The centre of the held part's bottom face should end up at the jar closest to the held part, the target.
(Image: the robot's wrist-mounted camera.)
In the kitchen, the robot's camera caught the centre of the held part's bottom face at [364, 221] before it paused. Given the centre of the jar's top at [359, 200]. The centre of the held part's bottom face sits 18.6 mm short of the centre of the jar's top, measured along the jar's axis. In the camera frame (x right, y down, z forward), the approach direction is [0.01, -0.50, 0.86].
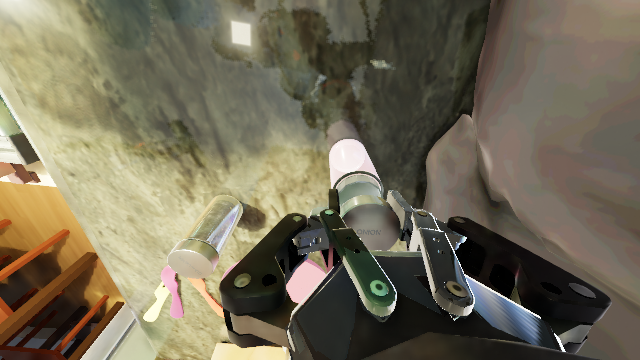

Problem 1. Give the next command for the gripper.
Tilt the held part's back end 3° left and 9° away from the camera, pivoting on its leading end. Shift the held part 5 mm toward the camera. Then guide it straight on.
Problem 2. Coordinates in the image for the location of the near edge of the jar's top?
[354, 181]
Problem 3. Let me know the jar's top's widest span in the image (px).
47 px
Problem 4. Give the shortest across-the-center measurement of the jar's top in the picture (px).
37 px
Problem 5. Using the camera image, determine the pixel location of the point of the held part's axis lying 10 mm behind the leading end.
[367, 229]
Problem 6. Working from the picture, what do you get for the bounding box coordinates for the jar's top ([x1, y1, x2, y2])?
[335, 180, 382, 218]
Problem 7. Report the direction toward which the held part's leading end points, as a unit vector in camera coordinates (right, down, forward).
[0.01, -0.35, 0.94]
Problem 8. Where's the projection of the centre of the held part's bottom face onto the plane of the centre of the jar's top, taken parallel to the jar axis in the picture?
[360, 205]
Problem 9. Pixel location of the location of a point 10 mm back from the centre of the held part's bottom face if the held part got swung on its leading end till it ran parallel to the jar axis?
[367, 231]
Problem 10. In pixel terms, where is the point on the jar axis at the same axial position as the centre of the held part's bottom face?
[363, 216]
